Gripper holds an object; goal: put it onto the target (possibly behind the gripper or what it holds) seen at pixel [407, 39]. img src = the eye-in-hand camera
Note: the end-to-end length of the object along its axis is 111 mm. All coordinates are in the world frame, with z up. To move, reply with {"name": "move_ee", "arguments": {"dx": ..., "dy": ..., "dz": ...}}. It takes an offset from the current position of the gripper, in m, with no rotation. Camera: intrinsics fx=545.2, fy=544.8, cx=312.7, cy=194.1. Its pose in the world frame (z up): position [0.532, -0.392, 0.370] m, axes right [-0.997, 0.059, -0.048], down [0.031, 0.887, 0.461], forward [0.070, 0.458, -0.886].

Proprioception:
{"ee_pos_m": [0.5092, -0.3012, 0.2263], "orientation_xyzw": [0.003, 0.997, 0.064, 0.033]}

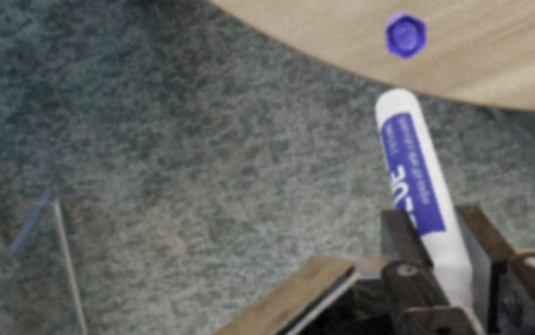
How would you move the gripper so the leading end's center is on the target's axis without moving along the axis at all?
{"name": "move_ee", "arguments": {"dx": -0.0079, "dy": -0.0185, "dz": 0.0000}}
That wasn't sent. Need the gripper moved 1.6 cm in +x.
{"name": "move_ee", "arguments": {"dx": 0.0160, "dy": 0.0000, "dz": 0.0000}}
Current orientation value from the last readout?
[0.003, 0.997, 0.064, 0.033]
